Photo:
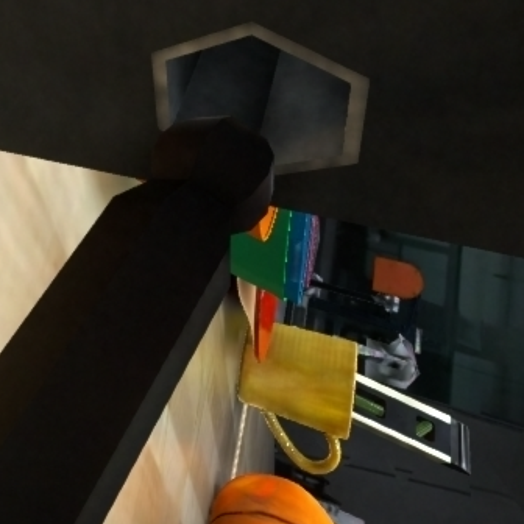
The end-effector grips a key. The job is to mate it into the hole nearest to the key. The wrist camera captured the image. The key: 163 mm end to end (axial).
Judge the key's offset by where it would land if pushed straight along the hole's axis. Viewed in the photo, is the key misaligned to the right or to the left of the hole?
Left
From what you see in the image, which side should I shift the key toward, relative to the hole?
The right
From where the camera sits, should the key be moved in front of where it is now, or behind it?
in front
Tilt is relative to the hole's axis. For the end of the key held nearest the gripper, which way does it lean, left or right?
left
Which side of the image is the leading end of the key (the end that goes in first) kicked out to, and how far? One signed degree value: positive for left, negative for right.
-12°
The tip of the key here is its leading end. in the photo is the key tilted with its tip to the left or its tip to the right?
right
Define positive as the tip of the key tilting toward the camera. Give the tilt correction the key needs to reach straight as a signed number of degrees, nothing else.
-6
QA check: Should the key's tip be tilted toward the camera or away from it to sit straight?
The tip should be tilted 6° away from the camera.
